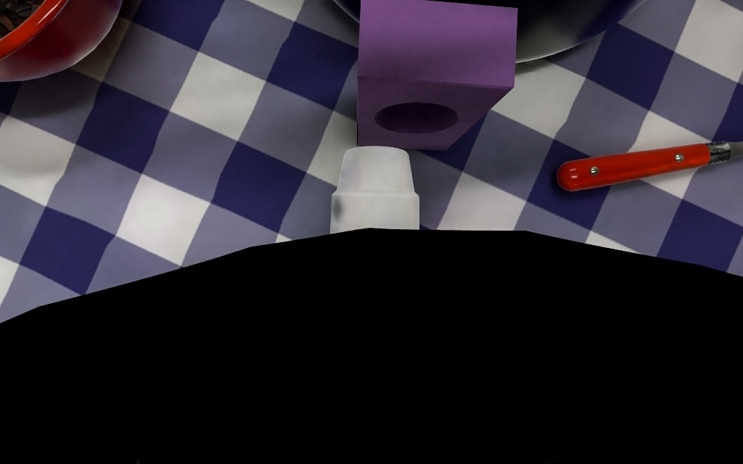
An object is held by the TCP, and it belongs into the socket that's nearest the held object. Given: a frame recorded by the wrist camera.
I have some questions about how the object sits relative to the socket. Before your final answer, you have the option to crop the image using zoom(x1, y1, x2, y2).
zoom(210, 0, 520, 310)
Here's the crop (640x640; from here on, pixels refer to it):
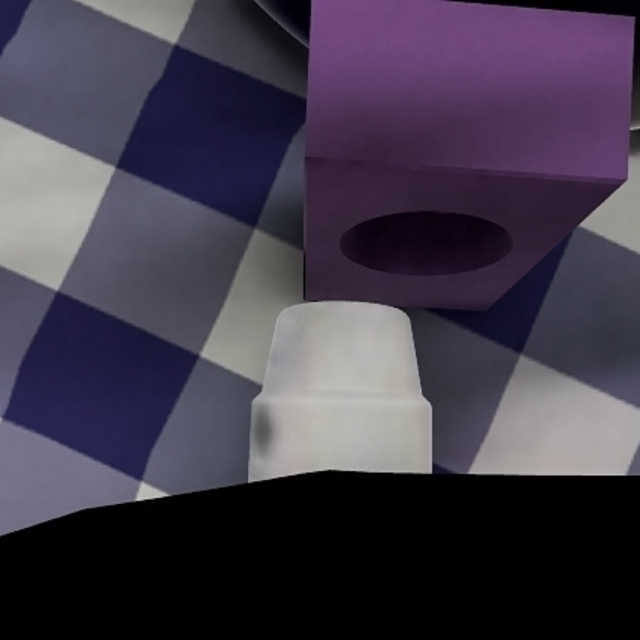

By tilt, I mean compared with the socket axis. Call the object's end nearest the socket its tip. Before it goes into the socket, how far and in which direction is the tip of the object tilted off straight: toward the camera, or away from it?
5.5° toward the camera

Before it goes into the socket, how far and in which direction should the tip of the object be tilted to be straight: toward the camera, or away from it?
5.5° away from the camera

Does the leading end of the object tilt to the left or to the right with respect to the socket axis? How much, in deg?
0.9° left
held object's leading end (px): [343, 310]
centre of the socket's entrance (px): [424, 247]
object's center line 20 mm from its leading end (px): [341, 402]
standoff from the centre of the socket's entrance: 1.48 cm
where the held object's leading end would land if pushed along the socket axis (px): [347, 242]
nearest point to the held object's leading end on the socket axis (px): [421, 314]
